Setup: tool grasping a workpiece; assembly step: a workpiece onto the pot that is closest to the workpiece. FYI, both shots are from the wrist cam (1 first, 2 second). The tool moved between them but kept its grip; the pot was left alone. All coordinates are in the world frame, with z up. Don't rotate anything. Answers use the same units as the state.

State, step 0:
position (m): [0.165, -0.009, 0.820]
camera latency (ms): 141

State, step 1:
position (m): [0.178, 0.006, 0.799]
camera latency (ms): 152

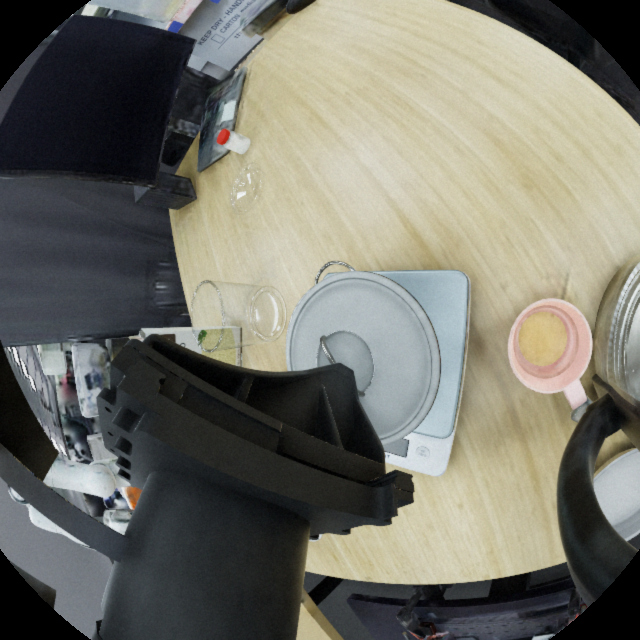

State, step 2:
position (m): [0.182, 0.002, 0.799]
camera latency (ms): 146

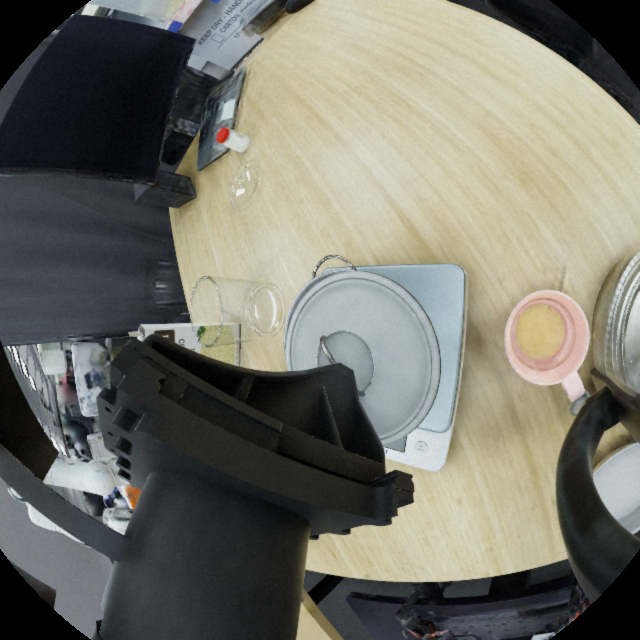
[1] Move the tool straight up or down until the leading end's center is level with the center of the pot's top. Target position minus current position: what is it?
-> [0.000, 0.000, -0.016]
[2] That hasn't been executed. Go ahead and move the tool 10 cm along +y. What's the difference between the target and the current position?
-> [0.000, 0.100, 0.000]
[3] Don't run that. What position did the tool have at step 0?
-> [0.165, -0.009, 0.820]
